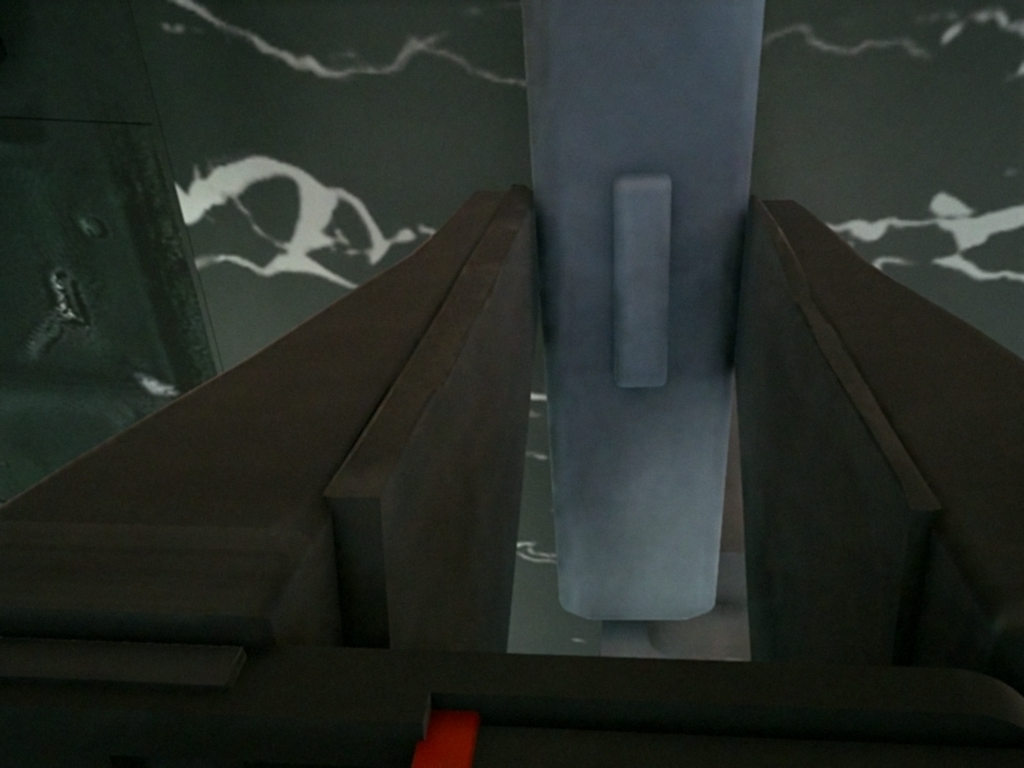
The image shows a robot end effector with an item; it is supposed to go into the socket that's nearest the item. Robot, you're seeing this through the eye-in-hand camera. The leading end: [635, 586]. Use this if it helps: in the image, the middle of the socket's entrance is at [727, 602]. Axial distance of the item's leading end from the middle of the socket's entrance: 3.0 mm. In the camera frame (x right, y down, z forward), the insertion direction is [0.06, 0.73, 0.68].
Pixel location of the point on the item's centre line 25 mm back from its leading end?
[636, 451]
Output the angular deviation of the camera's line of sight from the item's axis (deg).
46
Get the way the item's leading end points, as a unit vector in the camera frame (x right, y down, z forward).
[0.06, 0.84, 0.54]
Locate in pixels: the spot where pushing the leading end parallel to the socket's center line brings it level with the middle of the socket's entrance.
[634, 598]
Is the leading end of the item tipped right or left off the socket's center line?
right
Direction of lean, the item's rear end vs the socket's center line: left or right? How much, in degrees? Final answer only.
2° left
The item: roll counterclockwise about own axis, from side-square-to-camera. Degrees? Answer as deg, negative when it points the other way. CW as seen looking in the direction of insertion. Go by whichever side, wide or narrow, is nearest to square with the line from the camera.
3
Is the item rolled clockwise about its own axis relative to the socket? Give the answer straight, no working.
no
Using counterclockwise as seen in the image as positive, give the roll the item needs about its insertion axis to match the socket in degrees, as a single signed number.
-3
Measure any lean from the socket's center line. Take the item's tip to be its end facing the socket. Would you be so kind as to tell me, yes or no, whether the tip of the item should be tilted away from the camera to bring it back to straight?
Yes
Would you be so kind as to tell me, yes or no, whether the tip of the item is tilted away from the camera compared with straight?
No
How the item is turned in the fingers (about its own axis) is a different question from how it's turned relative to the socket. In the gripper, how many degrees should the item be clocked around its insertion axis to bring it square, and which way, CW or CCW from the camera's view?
2° CW
